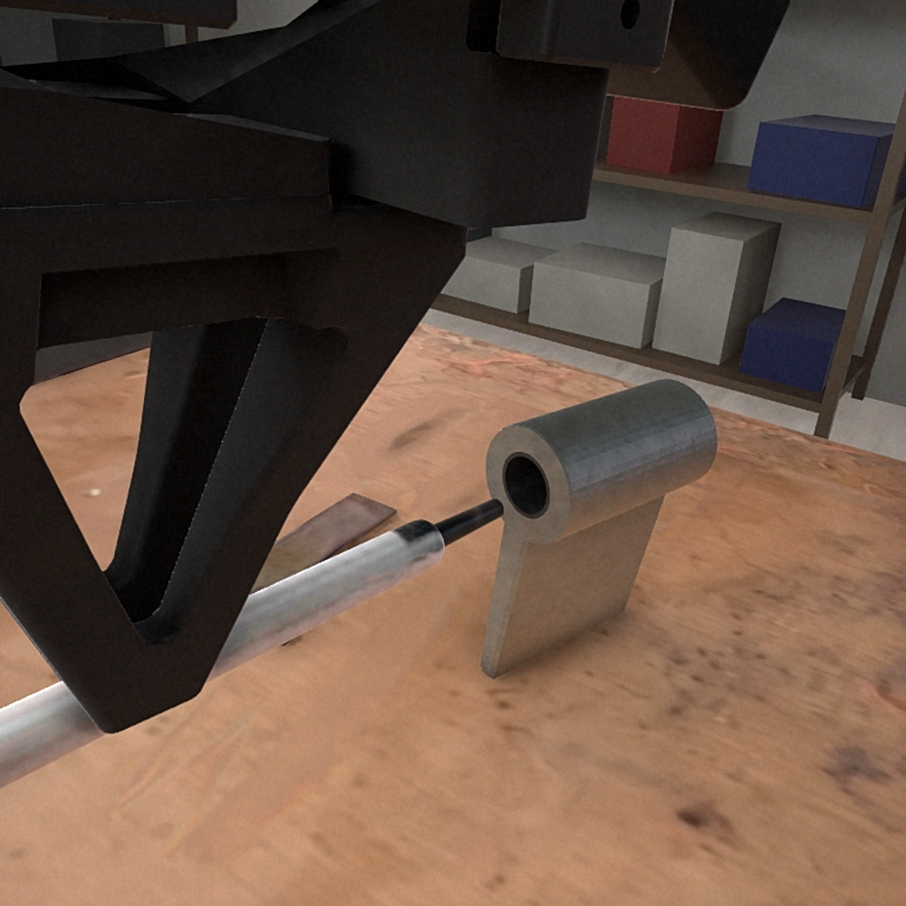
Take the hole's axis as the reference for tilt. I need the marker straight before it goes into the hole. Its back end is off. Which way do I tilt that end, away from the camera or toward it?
Away from the camera.

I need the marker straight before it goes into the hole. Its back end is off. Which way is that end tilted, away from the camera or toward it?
Toward the camera.

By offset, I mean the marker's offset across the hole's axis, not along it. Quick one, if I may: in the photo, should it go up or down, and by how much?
Up, 2.2 mm

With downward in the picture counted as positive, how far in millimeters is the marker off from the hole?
+2.2 mm

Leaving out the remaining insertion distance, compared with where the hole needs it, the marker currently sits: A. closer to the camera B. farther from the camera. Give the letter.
B

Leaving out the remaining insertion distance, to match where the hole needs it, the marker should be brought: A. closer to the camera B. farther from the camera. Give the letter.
A

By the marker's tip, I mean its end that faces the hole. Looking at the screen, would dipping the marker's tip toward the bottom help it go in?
Yes
